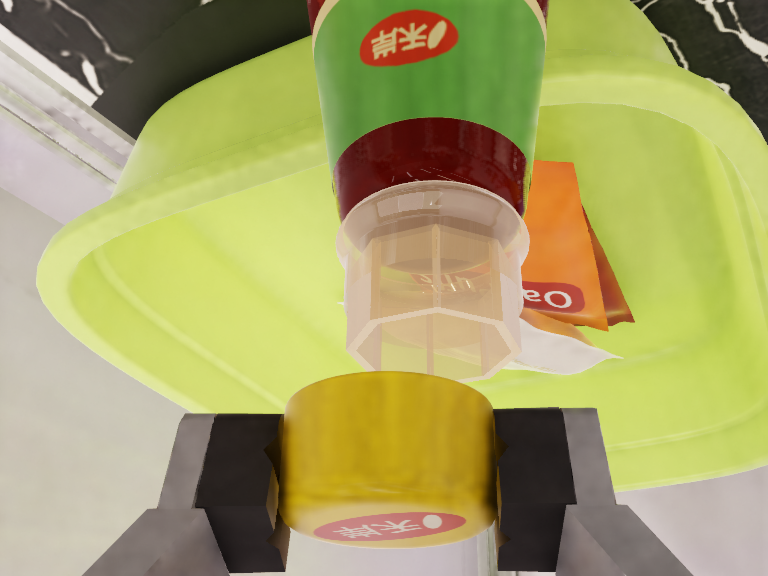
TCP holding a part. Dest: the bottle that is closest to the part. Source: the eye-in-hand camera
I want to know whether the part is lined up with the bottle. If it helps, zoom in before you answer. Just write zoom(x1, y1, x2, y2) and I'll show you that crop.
zoom(160, 196, 540, 576)
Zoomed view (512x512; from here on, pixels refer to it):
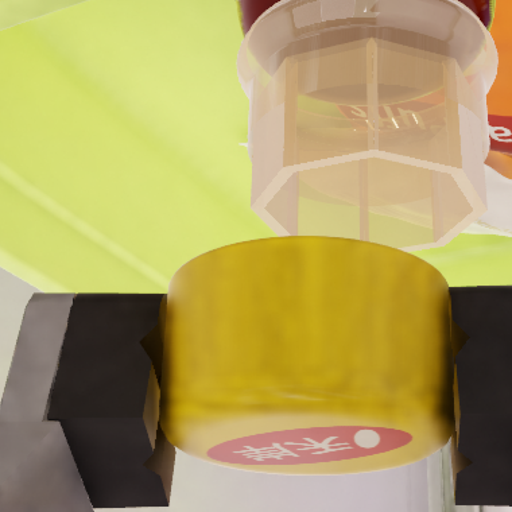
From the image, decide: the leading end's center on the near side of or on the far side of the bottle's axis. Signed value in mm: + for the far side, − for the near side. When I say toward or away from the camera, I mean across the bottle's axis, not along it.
6.7
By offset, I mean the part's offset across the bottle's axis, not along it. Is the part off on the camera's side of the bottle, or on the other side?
the other side
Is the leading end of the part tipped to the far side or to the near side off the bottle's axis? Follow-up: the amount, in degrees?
1 deg to the near side
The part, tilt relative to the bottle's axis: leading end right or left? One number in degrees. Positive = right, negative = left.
0
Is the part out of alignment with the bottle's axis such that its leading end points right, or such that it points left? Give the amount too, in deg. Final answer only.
0 deg
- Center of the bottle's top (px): (369, 209)
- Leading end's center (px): (308, 292)
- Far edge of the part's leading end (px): (311, 339)
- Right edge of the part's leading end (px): (449, 292)
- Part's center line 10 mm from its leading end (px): (307, 380)
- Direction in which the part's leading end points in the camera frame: [0.01, -0.86, 0.50]
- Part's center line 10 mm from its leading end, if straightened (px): (307, 379)
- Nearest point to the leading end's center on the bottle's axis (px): (371, 267)
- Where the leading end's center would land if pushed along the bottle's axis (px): (309, 236)
